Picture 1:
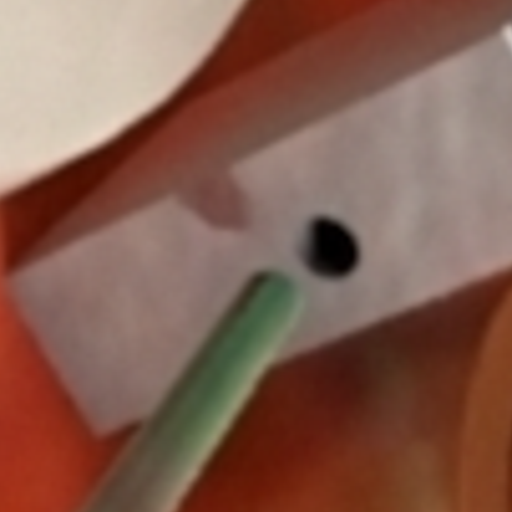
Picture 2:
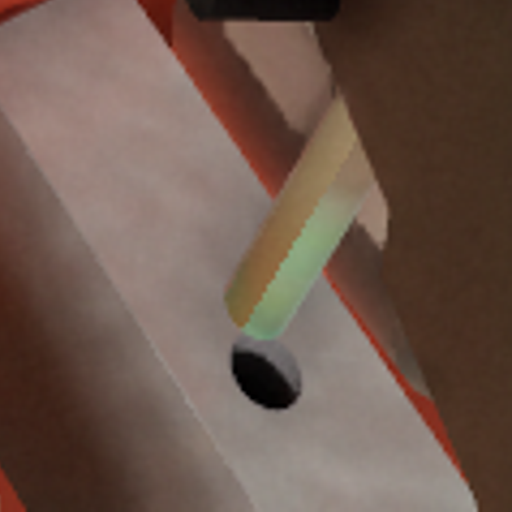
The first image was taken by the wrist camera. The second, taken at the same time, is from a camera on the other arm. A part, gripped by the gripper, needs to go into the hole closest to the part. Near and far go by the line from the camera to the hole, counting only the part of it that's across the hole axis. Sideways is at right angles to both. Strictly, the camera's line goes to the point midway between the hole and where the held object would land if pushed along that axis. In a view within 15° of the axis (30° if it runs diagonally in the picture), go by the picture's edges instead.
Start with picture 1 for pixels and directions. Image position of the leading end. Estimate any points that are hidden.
[273, 295]
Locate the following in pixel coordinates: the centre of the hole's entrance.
[327, 247]
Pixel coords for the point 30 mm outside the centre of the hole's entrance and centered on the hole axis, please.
[215, 388]
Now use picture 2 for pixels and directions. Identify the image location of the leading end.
[255, 306]
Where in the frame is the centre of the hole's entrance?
[265, 371]
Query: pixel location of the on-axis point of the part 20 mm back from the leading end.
[298, 234]
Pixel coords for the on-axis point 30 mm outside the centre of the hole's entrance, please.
[345, 257]
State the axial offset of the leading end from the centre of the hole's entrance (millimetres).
7.2
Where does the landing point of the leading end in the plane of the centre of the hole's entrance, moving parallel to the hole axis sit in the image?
[237, 333]
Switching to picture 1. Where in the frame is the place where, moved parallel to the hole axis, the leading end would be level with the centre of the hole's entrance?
[298, 264]
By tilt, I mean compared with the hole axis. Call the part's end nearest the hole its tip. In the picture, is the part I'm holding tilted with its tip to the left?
Yes
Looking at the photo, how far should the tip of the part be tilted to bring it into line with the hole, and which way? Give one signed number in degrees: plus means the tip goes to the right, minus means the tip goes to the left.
3°
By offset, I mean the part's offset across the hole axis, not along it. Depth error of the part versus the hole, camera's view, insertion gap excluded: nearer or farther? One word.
farther
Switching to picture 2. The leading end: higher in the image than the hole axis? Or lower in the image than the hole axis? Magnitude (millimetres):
3.8 mm higher
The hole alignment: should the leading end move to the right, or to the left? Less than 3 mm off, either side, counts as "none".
none
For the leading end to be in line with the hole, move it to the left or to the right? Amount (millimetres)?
2.2 mm right
